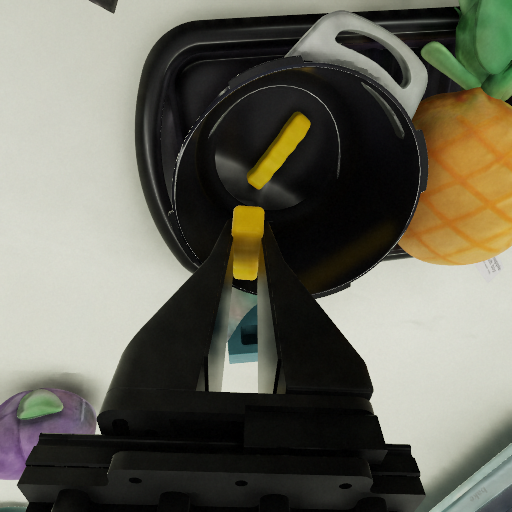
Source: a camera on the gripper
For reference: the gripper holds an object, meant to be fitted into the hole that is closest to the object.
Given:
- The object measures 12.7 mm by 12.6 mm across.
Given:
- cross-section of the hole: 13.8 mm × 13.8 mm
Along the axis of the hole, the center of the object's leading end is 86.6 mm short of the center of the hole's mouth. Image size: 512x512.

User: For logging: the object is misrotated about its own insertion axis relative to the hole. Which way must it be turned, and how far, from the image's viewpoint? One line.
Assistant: counterclockwise 8 degrees
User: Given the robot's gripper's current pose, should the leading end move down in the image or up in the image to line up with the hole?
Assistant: Down
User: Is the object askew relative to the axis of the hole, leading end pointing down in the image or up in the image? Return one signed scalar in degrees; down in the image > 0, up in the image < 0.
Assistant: -3
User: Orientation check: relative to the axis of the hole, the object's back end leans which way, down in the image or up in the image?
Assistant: Down
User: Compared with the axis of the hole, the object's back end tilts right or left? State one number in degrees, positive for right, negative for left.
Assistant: 0
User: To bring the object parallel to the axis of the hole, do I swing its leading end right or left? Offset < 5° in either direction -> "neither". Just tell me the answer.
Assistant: neither
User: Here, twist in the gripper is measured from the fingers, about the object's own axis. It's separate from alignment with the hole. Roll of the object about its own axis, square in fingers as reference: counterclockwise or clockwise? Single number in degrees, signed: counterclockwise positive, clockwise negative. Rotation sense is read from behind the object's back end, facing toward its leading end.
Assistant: -1
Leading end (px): (245, 270)
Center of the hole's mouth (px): (250, 334)
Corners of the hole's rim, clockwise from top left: (240, 325), (259, 324), (261, 343), (241, 345)
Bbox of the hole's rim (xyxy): [240, 324, 261, 345]
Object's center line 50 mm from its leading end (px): (247, 222)
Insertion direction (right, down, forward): [-0.05, 0.44, 0.90]
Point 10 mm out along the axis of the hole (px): (251, 331)
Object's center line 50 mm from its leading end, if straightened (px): (248, 216)
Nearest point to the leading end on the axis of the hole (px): (257, 292)
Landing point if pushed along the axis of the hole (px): (241, 318)
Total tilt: 3°
